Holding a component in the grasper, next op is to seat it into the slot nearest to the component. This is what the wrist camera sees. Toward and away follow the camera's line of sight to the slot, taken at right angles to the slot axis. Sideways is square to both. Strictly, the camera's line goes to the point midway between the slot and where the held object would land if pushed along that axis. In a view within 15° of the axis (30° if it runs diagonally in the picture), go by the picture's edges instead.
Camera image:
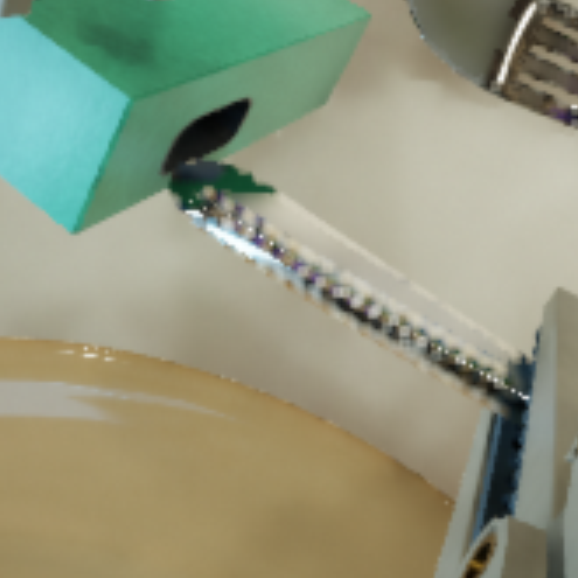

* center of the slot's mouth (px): [209, 133]
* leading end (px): [184, 168]
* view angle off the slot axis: 73 degrees
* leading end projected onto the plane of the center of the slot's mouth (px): [178, 165]

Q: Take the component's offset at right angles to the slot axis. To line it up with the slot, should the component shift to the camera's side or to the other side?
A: the other side

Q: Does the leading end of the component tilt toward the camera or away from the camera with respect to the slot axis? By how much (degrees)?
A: 0 degrees
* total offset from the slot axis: 7.3 mm
